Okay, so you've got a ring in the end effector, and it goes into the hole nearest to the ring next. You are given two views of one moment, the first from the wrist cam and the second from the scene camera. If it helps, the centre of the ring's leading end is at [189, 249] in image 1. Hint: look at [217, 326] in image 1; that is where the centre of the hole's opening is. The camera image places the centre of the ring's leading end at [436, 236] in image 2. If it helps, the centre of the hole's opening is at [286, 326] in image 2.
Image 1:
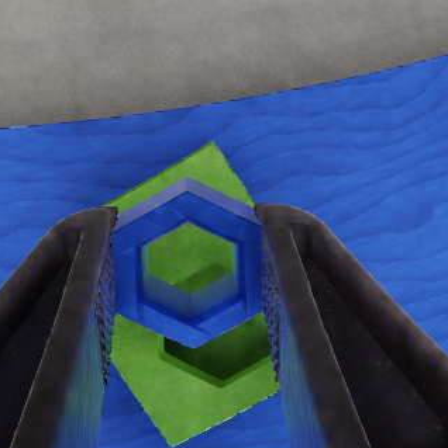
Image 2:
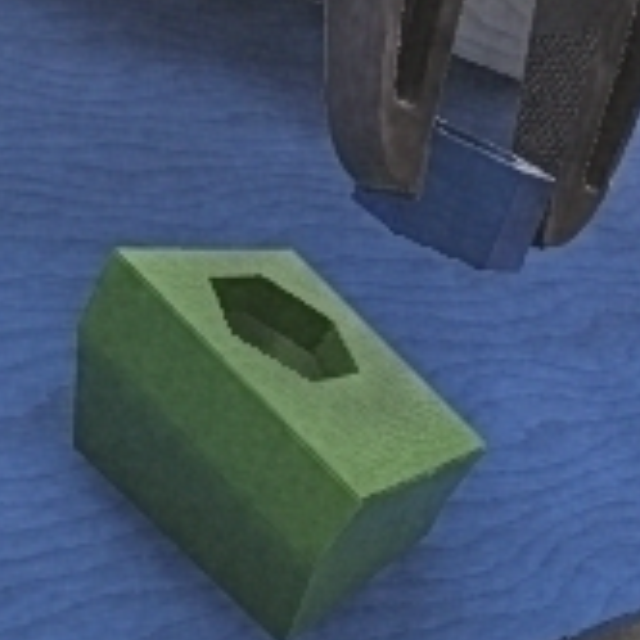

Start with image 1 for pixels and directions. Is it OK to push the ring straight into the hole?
Not yet. Swing the ring's back end 6° left and 14° up in the image, pivoting on its leading end. Move the ring 2 mm right and 16 mm down in the image. Then push it straight in.
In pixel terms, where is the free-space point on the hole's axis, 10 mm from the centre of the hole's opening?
[213, 334]
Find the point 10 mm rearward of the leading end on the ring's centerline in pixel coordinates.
[190, 268]
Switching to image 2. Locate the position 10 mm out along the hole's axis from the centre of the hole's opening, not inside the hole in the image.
[318, 273]
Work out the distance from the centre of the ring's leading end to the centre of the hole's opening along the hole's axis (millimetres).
28 mm
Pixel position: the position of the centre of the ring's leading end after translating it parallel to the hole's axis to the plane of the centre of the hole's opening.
[327, 401]
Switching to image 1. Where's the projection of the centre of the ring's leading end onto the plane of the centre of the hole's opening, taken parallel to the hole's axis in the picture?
[207, 244]
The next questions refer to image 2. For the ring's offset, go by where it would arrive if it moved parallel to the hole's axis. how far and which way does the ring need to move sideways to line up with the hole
10 mm left
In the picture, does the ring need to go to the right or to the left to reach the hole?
It needs to go to the left.
